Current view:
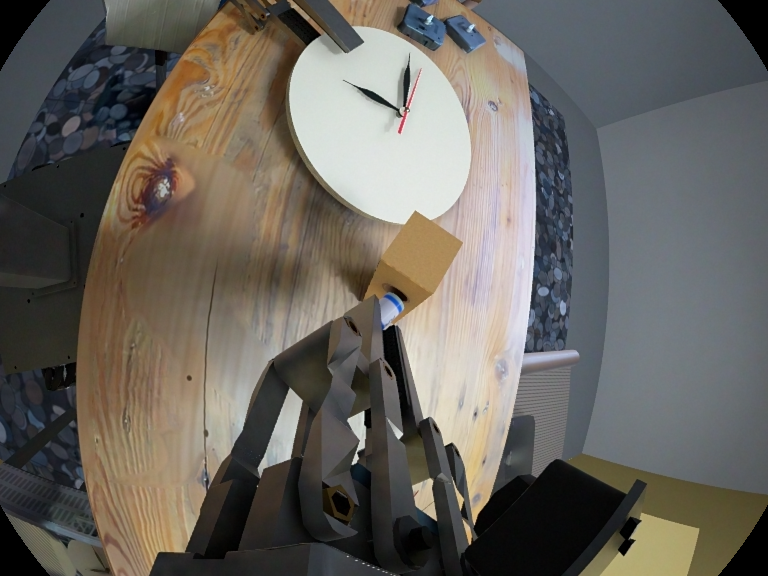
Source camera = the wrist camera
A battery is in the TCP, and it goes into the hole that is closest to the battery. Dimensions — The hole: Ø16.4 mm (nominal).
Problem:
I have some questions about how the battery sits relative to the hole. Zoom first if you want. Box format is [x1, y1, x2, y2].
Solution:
[360, 250, 460, 350]
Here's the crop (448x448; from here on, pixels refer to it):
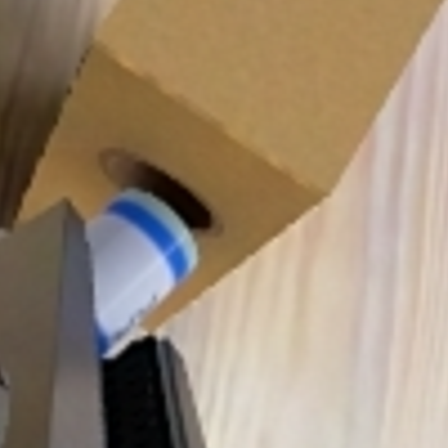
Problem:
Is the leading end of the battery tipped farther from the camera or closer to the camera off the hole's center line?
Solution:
farther
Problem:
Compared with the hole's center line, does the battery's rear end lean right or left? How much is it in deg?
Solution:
12° left
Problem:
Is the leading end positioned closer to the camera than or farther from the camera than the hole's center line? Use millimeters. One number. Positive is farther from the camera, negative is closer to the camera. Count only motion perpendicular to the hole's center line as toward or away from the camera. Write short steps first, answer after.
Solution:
Leading end at [160, 227], hole at [160, 194]
Gap along the axis ≈ 2.9 mm
Pushed straight in, it lands at [171, 210]
Its miss has a component of 7.5 px farther from the camera
Scale that way ≈ 2.34 px/mm
Offset = 7.5 / 2.34 = 3.2 mm
Answer: 3.2
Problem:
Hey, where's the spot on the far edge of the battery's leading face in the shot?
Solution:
[148, 243]
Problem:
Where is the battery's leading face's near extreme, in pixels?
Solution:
[174, 210]
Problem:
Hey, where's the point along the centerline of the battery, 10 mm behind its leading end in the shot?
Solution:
[111, 275]
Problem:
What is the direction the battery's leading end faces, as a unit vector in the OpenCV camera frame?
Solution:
[0.67, -0.62, 0.41]
